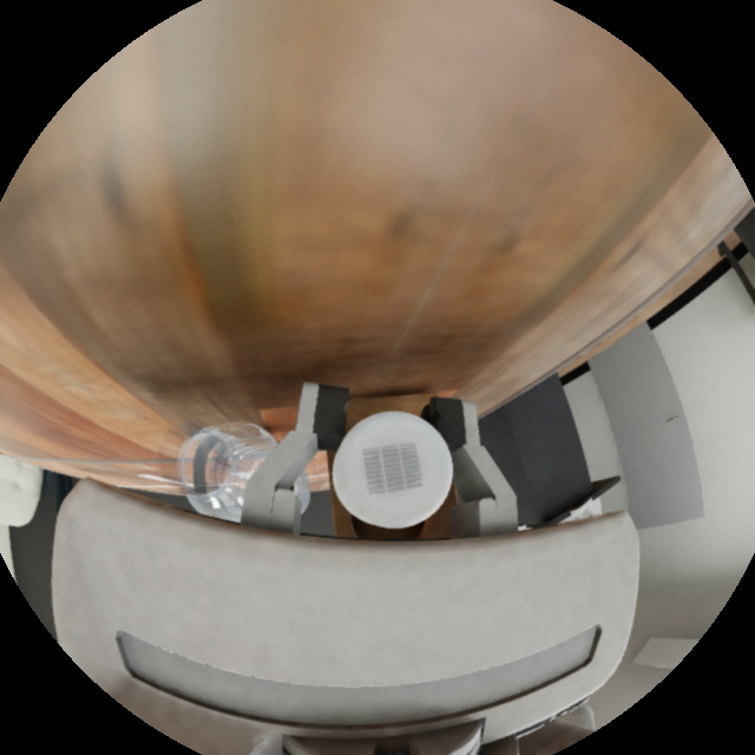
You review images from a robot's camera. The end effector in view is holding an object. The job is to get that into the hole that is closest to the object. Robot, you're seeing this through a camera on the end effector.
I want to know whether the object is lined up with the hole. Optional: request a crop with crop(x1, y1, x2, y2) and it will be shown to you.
crop(260, 350, 500, 590)
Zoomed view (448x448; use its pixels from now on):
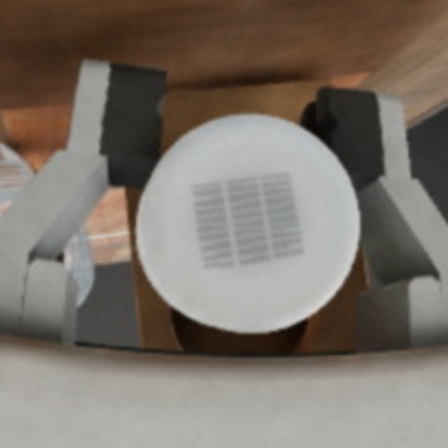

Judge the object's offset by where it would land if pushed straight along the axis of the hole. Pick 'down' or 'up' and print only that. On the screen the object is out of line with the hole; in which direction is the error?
up

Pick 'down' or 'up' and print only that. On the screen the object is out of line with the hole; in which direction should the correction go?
down

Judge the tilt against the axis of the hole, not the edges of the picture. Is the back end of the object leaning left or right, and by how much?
Right, 4°
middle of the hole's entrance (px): (247, 313)
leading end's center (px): (232, 231)
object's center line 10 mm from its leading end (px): (244, 225)
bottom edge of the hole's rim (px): (247, 386)
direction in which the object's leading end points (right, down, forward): [-0.17, 0.41, 0.90]
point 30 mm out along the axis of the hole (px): (272, 326)
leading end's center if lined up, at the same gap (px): (277, 328)
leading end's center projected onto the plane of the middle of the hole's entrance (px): (214, 242)
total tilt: 4°
